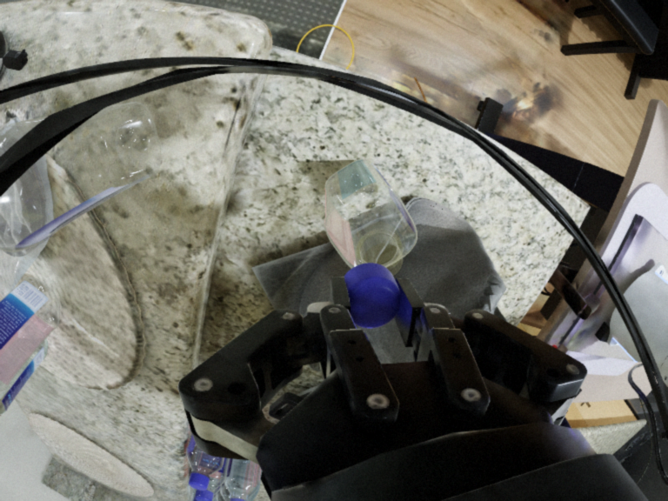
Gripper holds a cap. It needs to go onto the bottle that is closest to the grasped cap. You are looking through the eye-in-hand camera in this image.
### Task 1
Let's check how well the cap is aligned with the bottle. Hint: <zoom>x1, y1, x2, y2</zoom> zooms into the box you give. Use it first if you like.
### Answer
<zoom>300, 190, 460, 350</zoom>
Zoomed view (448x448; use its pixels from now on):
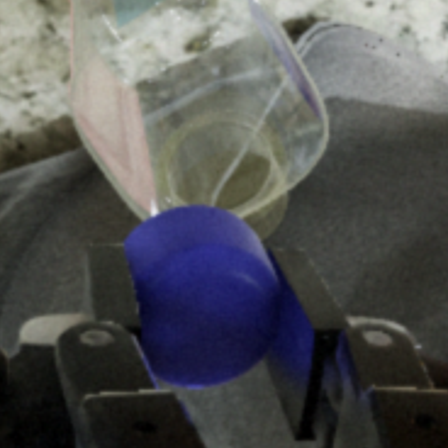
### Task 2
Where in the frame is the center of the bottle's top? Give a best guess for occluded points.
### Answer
(231, 202)
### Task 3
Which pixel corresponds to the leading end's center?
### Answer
(189, 275)
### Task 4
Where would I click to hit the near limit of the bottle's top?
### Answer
(219, 152)
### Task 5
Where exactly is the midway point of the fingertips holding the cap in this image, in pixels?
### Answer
(191, 291)
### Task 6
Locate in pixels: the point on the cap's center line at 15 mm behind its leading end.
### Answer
(201, 314)
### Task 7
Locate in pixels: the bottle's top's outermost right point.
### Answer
(287, 187)
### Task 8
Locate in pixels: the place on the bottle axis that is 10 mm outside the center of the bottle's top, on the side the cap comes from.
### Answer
(239, 225)
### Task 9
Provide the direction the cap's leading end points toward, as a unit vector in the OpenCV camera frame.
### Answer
[-0.06, -0.37, 0.93]
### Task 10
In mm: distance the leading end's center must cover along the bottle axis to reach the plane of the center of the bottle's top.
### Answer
23 mm
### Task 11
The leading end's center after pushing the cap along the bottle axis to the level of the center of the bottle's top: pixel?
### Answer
(178, 219)
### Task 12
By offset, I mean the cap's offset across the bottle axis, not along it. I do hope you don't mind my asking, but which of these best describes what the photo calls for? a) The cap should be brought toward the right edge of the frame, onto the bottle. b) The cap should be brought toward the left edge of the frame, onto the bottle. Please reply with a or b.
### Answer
a
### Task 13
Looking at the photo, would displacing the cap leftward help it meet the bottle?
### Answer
No
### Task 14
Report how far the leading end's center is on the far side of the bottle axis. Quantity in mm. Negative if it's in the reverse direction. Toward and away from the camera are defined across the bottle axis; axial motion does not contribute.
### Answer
+1
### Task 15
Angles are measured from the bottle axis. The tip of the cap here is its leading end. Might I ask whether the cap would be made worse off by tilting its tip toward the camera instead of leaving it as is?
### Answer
No
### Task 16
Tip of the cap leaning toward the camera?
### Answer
No
